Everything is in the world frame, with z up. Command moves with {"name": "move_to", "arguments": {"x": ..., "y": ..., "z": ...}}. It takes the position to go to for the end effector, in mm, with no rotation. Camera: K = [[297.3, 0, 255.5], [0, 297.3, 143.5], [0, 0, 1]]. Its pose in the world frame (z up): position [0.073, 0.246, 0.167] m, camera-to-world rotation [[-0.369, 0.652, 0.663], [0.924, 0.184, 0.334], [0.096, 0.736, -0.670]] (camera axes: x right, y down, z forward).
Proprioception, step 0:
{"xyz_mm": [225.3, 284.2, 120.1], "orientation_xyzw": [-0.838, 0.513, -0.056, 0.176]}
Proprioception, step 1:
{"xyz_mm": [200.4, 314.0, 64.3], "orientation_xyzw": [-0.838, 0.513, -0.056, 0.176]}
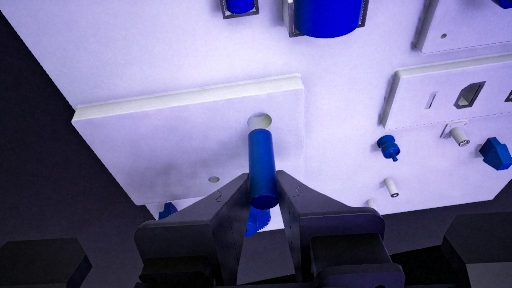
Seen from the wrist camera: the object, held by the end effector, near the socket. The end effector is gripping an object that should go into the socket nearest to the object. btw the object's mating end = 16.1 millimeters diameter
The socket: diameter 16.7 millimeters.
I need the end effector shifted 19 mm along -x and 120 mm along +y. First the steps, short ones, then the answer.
Now at [200.4, 314.0, 64.3]
Move by [-19.0, 120.0, 0.0]
x: 200.4 - 19.0 = 181.4
y: 314.0 + 120.0 = 434.0
z: 64.3 + 0.0 = 64.3
Answer: {"name": "move_to", "arguments": {"x": 181.4, "y": 434.0, "z": 64.3}}
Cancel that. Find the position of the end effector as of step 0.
[225.3, 284.2, 120.1]
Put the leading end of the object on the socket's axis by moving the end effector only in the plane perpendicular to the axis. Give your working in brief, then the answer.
Now at [200.4, 314.0, 64.3]
Move by [-0.5, 1.1, 0.0]
x: 200.4 - 0.5 = 199.9
y: 314.0 + 1.1 = 315.1
z: 64.3 + 0.0 = 64.3
Answer: {"name": "move_to", "arguments": {"x": 199.9, "y": 315.1, "z": 64.3}}
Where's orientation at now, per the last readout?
[-0.838, 0.513, -0.056, 0.176]
